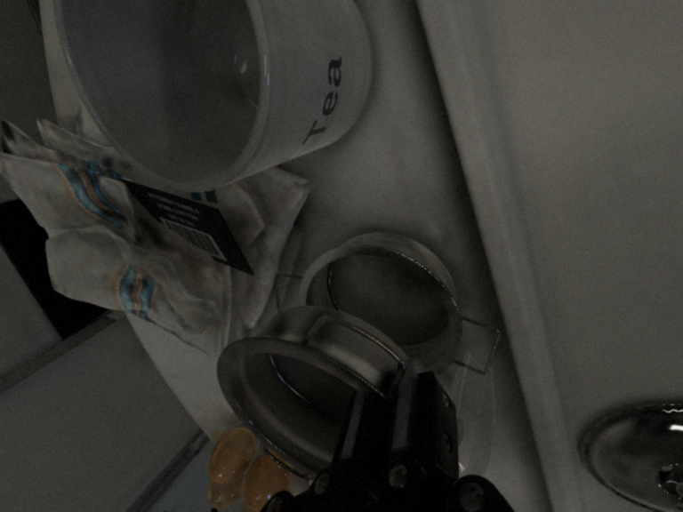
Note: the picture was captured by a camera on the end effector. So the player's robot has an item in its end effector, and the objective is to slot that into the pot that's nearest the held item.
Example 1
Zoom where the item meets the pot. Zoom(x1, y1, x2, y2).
zoom(170, 150, 510, 490)
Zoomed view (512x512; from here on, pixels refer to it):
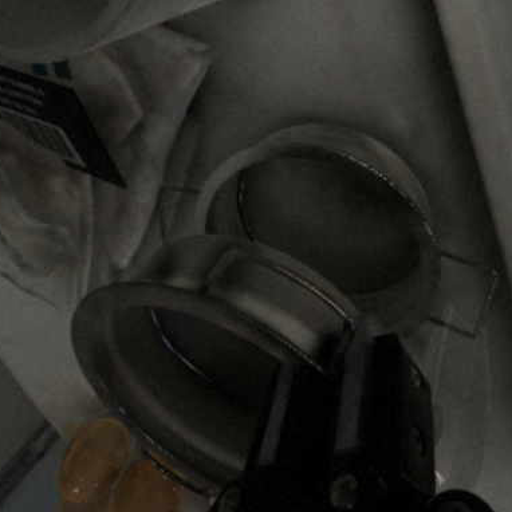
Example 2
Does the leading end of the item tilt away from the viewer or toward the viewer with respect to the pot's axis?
toward
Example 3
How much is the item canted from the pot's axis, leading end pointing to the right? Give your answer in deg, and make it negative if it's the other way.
0
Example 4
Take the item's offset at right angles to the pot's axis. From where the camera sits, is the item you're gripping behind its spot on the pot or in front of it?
Behind
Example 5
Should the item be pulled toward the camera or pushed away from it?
pulled
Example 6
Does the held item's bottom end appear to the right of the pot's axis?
no
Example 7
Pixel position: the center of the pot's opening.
[305, 259]
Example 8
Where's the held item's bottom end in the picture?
[255, 333]
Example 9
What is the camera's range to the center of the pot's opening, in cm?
19.5 cm
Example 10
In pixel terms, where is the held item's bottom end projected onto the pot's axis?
[269, 332]
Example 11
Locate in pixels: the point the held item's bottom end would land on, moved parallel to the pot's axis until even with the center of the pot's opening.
[293, 261]
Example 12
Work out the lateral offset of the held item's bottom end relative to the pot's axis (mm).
5.6
